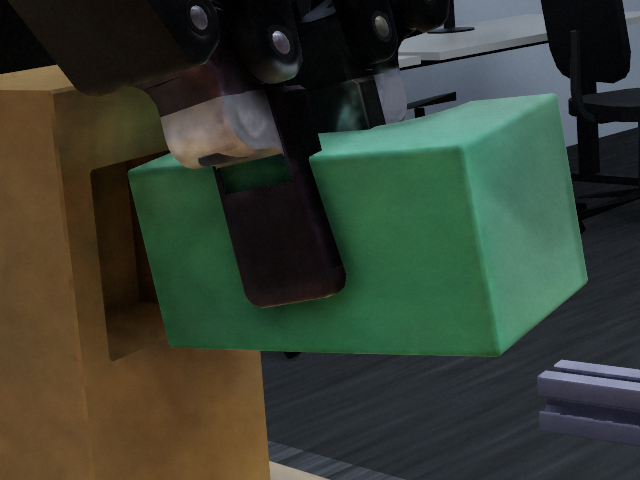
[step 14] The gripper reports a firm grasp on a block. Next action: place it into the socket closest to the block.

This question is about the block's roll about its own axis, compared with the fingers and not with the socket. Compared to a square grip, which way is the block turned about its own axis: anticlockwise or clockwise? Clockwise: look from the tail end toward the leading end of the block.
anticlockwise

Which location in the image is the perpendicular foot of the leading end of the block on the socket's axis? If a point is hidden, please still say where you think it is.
x=190, y=247

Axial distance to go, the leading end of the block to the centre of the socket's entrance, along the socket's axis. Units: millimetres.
6.8 mm

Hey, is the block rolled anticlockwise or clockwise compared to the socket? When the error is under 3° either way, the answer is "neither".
anticlockwise

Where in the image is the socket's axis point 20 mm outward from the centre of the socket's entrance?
x=242, y=252

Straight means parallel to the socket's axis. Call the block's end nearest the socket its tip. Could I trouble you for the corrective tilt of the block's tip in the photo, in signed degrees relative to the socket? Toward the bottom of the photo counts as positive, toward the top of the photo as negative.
-5°

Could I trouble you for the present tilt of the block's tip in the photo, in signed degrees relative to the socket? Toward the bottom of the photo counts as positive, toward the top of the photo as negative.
+5°

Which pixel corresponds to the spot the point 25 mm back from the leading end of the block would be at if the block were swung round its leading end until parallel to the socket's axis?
x=305, y=240

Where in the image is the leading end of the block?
x=205, y=232

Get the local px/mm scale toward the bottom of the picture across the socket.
4.9

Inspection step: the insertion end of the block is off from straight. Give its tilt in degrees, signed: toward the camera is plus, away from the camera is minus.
-3°

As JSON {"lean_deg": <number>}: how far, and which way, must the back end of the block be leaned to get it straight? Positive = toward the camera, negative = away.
{"lean_deg": -3}

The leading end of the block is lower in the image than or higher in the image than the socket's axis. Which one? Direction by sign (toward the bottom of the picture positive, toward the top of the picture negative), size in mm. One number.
-3.5

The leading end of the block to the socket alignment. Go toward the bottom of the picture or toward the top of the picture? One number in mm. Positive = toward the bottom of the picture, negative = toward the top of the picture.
+3.5

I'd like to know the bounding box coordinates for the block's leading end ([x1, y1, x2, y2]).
[124, 122, 276, 349]

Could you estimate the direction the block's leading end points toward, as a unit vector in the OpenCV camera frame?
[-0.81, 0.02, 0.59]

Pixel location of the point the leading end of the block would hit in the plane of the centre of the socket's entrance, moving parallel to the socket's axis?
x=179, y=230

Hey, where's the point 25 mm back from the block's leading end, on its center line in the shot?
x=302, y=228

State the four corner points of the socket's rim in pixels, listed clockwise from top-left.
x=89, y=170, x=215, y=137, x=230, y=311, x=109, y=362

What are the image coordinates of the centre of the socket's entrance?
x=164, y=245

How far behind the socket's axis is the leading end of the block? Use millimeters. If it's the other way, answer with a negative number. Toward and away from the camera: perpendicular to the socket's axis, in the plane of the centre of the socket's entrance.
+4.3
